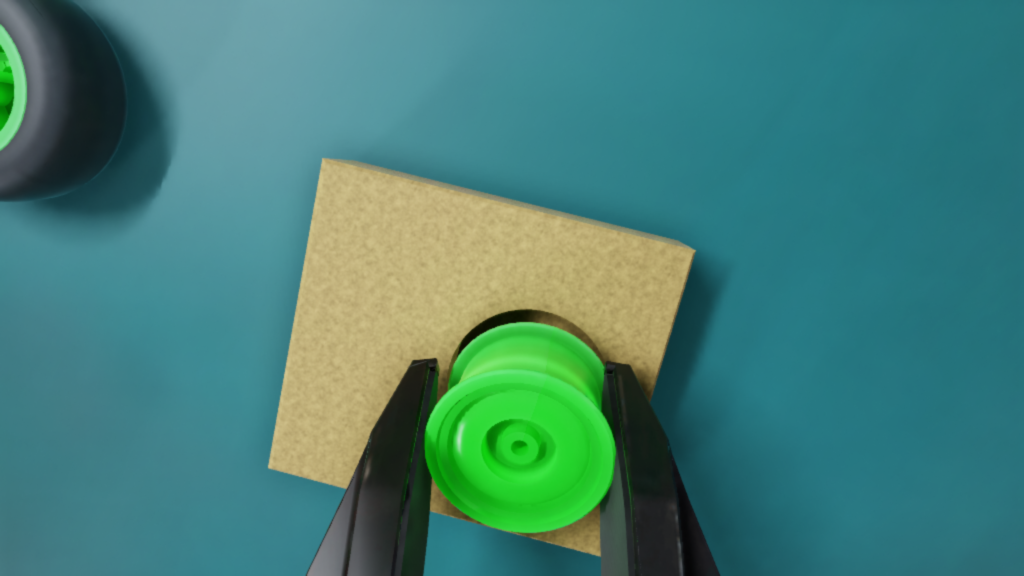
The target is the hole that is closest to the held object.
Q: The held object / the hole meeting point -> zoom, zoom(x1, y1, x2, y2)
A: zoom(360, 216, 720, 576)
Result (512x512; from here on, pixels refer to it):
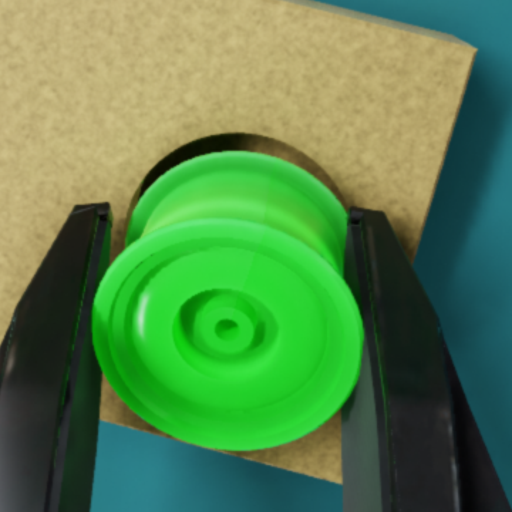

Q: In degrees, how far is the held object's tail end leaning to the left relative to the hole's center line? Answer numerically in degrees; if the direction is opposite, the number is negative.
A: 1

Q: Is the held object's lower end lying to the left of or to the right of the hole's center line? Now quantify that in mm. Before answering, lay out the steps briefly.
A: Leading end at (241, 257), hole at (237, 246)
Gap along the axis ≈ 3.6 mm
Pushed straight in, it lands at (242, 248)
Its miss has a component of 4.9 px to the right
Scale that way ≈ 6.72 px/mm
Offset = 4.9 / 6.72 = 0.7 mm
Final answer: 0.7 mm right

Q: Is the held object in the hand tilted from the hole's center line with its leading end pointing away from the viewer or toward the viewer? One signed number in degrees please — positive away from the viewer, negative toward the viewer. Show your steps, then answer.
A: Leading end at (241, 257)
20 mm back along its center line: (225, 339)
If it were straight, that would be at (233, 314)
The difference has a component of 27.7 px away from the viewer
At about 7.6 px/mm, that's 27.7 / 7.6 = 3.6 mm
Its tail end leans asin(3.6 / 20) = 10° that way, so its leading end points toward the viewer
Final answer: -10
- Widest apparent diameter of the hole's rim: 233 px
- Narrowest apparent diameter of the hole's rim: 220 px
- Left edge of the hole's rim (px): (123, 227)
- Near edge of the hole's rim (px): (254, 133)
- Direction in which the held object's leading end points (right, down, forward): [0.13, -0.35, 0.93]
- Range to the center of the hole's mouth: 13.2 cm
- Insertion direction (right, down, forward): [0.08, -0.18, 0.98]
